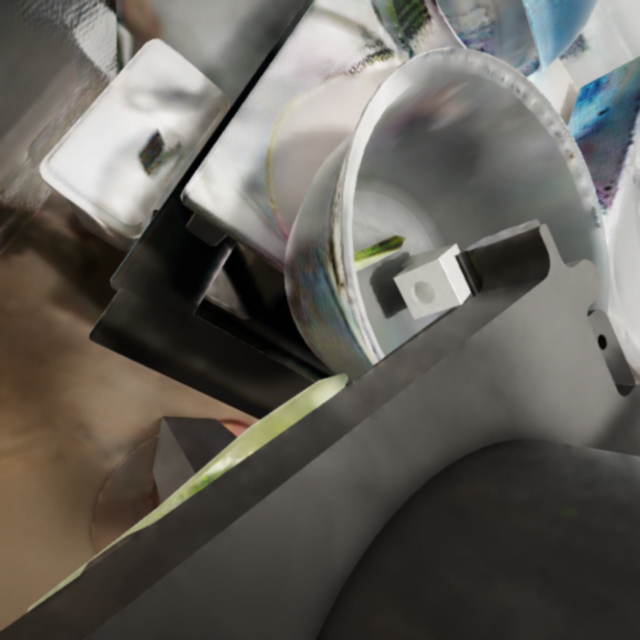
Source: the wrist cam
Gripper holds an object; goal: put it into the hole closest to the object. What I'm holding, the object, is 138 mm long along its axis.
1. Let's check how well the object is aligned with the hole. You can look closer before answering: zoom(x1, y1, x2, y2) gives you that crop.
zoom(240, 230, 510, 500)
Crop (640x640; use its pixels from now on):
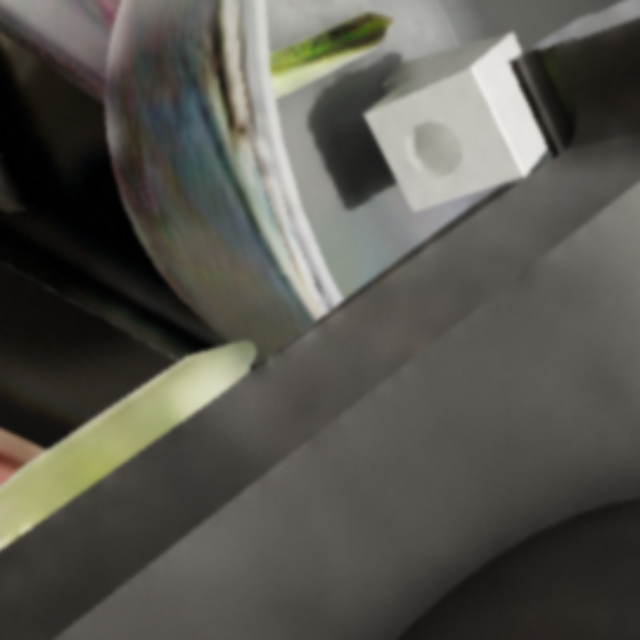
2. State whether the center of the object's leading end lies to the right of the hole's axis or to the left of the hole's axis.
right
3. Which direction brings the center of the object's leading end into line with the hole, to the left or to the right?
left
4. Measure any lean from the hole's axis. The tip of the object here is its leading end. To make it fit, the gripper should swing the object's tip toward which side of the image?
Left
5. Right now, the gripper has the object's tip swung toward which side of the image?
Right
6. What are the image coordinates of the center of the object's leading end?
(248,348)
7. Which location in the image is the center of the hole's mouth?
(433,149)
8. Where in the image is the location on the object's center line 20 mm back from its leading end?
(190,399)
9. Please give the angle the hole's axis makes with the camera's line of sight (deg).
29
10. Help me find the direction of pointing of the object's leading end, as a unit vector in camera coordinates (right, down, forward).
[0.62, -0.40, 0.68]
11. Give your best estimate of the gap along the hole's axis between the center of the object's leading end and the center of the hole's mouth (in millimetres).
117.8
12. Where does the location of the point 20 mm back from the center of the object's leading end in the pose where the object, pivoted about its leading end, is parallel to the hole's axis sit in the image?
(195,400)
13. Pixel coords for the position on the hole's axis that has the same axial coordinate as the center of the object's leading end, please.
(231,340)
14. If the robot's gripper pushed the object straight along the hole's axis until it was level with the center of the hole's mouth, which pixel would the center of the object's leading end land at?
(446,153)
